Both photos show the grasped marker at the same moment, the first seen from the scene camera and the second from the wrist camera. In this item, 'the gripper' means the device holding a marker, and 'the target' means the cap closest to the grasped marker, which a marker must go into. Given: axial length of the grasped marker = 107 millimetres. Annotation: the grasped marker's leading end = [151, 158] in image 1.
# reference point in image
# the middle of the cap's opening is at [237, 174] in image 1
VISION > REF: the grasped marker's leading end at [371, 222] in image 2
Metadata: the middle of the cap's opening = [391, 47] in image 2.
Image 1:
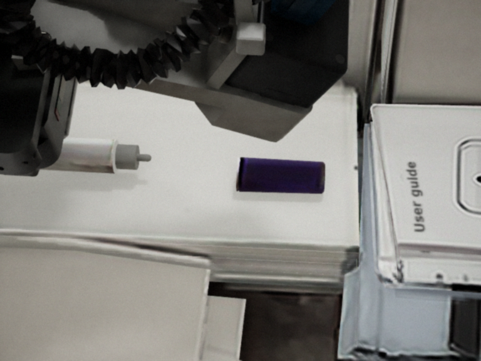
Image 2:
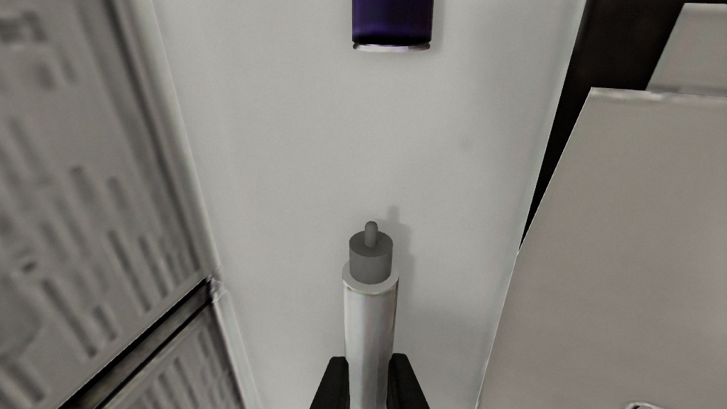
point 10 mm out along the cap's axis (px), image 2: [389, 107]
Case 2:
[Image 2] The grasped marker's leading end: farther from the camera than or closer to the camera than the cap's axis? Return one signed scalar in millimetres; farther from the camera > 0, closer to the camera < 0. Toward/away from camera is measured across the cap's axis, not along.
-4.0
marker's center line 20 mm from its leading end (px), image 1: [98, 155]
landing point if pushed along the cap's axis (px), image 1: [237, 161]
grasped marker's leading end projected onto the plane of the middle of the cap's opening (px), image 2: [372, 50]
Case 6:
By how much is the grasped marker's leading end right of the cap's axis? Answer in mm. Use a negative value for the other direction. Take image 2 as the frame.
-3.1
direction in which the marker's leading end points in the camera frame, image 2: [0.01, -0.85, -0.52]
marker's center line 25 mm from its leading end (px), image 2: [369, 308]
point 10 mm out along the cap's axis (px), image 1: [210, 173]
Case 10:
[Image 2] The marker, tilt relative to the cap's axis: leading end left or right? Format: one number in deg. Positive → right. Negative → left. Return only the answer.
1
